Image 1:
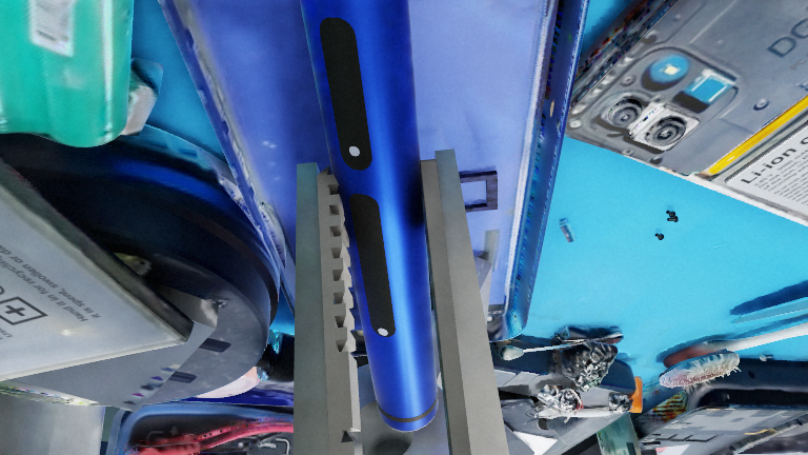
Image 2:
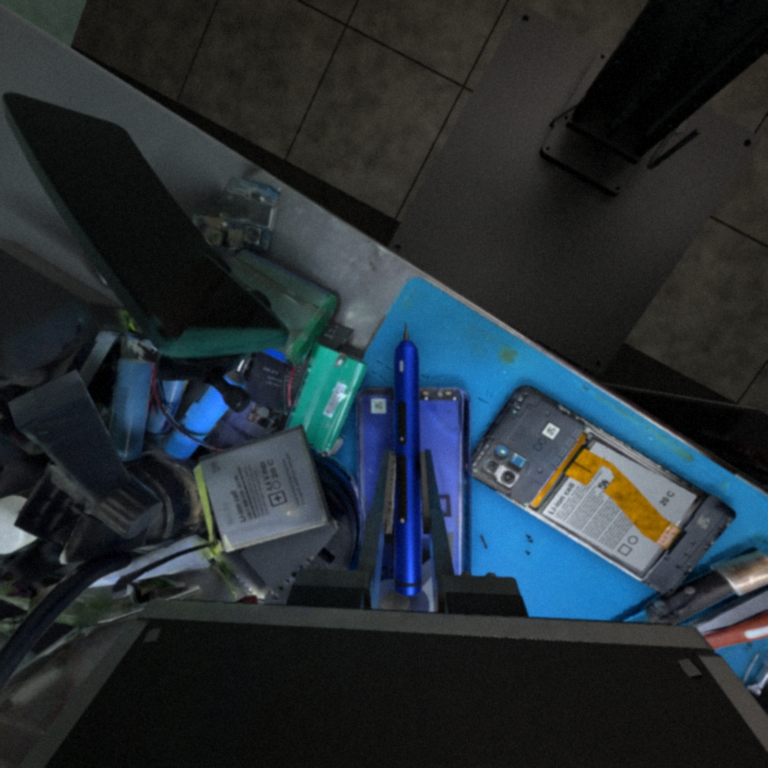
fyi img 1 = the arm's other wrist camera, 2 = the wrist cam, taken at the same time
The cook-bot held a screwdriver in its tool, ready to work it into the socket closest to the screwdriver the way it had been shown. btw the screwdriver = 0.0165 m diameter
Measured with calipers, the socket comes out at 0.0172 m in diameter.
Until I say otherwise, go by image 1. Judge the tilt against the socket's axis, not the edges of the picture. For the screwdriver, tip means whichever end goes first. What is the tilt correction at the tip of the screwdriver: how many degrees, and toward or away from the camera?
13° away from the camera
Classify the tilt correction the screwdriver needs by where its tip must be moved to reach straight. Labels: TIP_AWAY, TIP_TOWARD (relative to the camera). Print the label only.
TIP_AWAY
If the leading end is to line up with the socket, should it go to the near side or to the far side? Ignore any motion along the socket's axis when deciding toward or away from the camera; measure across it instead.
Near side
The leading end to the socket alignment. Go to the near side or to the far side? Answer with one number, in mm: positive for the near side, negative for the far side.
3.0
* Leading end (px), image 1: (408, 407)
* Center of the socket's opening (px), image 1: (382, 430)
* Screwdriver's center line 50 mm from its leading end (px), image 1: (391, 279)
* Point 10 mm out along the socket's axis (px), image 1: (378, 418)
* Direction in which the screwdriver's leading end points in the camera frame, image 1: [0.08, 0.75, 0.66]
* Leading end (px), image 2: (408, 590)
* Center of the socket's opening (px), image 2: (395, 602)
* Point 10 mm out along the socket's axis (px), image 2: (394, 586)
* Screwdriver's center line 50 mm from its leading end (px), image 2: (407, 503)
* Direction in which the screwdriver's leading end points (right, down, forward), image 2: [0.00, 0.99, -0.12]
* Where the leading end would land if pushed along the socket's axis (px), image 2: (408, 597)
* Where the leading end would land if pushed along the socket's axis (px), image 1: (409, 412)
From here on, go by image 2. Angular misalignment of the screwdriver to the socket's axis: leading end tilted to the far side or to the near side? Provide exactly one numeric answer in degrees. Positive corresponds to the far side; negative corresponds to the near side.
-13
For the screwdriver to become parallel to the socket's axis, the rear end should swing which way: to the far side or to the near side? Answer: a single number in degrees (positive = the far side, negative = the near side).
-13
